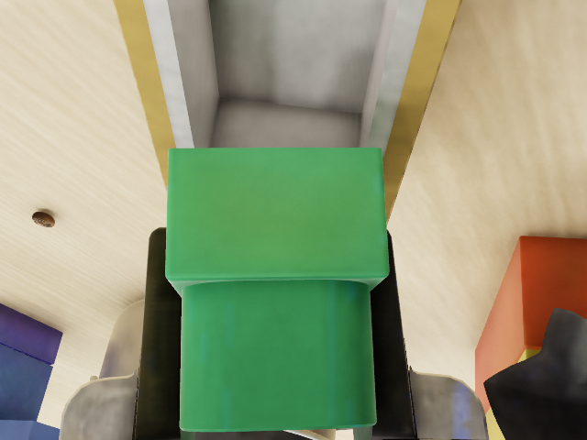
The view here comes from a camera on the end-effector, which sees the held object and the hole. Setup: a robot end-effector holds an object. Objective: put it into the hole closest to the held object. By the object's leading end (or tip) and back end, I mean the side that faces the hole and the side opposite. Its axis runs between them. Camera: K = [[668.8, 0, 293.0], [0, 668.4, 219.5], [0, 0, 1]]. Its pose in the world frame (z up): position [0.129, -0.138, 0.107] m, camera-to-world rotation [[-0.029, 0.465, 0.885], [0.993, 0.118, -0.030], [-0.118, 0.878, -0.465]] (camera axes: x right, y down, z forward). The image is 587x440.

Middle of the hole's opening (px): (278, 97)
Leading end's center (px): (271, 206)
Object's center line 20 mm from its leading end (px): (272, 312)
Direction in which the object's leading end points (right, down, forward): [-0.02, -0.97, 0.25]
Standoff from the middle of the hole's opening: 10.6 mm
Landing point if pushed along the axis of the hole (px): (278, 159)

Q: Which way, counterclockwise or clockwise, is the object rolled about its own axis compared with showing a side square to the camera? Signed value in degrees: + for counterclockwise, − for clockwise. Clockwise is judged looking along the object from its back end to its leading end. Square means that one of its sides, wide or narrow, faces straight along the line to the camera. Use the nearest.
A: -2

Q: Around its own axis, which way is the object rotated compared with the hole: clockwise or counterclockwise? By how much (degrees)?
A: 2° clockwise

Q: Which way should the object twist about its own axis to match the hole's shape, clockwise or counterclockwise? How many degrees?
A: 2° counterclockwise

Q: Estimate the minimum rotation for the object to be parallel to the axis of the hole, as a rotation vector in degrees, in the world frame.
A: [8, -13, 0]

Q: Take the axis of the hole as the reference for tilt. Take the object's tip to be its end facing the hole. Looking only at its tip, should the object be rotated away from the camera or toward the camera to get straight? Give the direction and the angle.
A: Away from the camera, 13°

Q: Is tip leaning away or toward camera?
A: toward

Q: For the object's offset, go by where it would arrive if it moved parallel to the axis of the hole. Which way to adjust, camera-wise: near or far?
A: Near.

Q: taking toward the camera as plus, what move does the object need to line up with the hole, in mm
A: +19.4 mm

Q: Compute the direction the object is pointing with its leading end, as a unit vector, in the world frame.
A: [-0.23, -0.15, -0.96]

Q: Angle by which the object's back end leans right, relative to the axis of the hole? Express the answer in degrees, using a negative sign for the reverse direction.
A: +9
